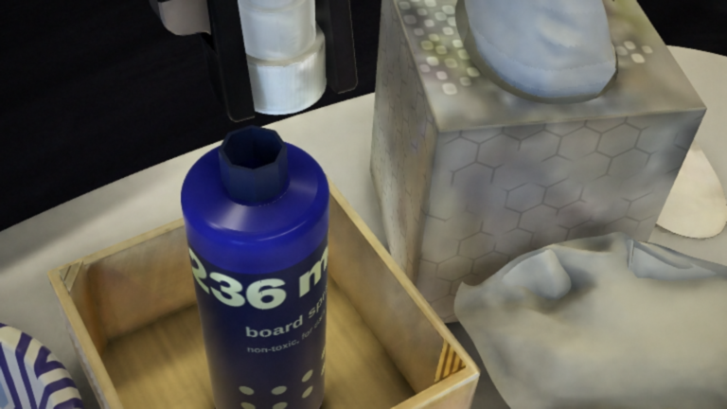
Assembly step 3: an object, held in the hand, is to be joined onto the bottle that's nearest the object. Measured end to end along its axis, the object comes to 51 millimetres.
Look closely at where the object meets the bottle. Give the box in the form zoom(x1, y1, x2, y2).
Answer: zoom(110, 0, 410, 300)
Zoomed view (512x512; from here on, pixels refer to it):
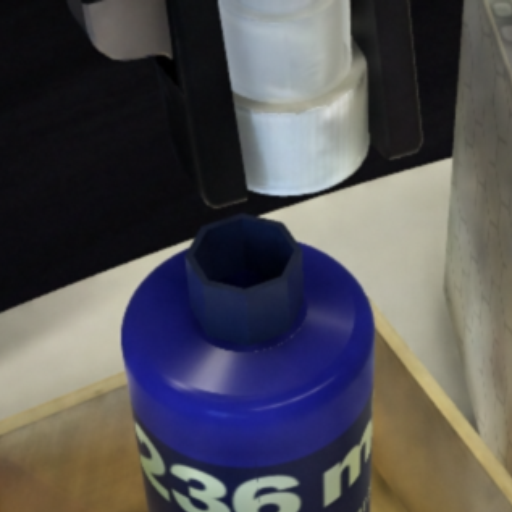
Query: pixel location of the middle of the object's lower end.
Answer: (288, 142)
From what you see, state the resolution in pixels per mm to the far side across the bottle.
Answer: 3.7
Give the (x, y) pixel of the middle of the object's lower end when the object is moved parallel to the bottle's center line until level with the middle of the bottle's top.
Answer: (293, 279)
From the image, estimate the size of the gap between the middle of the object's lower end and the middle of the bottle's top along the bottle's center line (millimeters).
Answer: 33.4
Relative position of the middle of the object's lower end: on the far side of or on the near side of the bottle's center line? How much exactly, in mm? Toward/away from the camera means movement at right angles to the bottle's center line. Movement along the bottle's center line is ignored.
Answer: 7.8 mm to the near side
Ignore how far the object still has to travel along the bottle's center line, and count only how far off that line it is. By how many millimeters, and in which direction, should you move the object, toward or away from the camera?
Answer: 7.8 mm away from the camera
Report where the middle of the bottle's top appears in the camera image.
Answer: (244, 252)
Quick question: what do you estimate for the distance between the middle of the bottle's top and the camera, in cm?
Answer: 28.8 cm
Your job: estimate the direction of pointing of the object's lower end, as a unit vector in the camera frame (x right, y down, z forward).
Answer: [-0.02, 0.67, 0.74]
